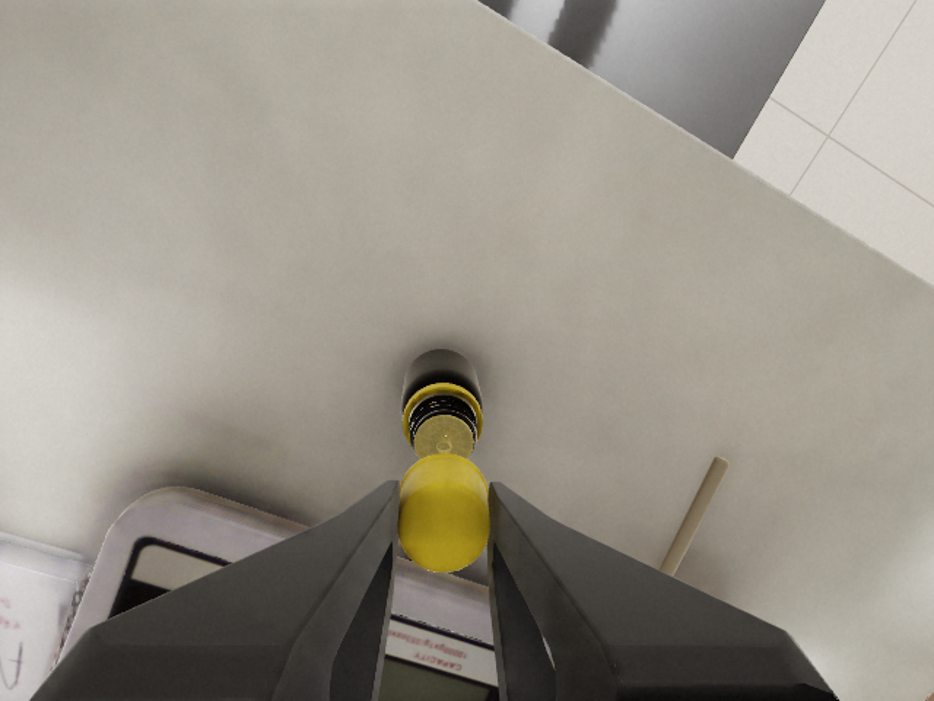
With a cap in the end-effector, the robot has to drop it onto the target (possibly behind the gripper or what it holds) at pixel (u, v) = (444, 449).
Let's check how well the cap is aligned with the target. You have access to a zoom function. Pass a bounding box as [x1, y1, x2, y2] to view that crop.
[370, 410, 540, 580]
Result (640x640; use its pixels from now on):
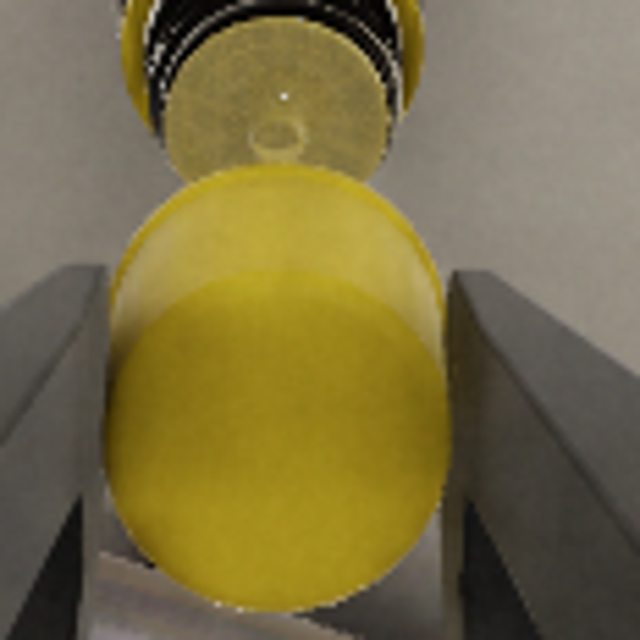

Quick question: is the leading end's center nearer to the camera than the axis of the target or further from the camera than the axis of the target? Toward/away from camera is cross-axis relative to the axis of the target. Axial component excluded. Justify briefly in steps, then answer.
Leading end at [275, 329], target at [277, 146]
Gap along the axis ≈ 10.6 mm
Pushed straight on, it lands at [272, 243]
Its miss has a component of 96.7 px further from the camera
Scale that way ≈ 13.11 px/mm
Offset = 96.7 / 13.11 = 7.4 mm
Final answer: further

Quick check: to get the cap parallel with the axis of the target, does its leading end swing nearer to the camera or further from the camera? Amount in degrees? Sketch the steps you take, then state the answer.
If it were straight, the cap would be seen about 33° from end-on
It's seen about 19° from end-on
Its rear end leans 33 - 19 = 14° nearer to the camera, so its leading end points further from the camera
Final answer: nearer, 14 deg

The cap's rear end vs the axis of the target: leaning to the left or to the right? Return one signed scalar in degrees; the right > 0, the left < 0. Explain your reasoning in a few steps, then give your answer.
Leading end at [275, 329]
10 mm back along its center line: [276, 387]
If it were straight, that would be at [279, 424]
The difference has a component of 1.2 px to the left
At about 17.1 px/mm, that's 1.2 / 17.1 = 0.1 mm
Its rear end leans asin(0.1 / 10) = 1° that way, so its leading end points to the right
Final answer: -1

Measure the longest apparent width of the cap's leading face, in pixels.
344 px

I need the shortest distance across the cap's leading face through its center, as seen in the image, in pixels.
334 px

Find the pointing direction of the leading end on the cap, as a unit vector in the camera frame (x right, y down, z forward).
[-0.05, -0.05, 1.00]
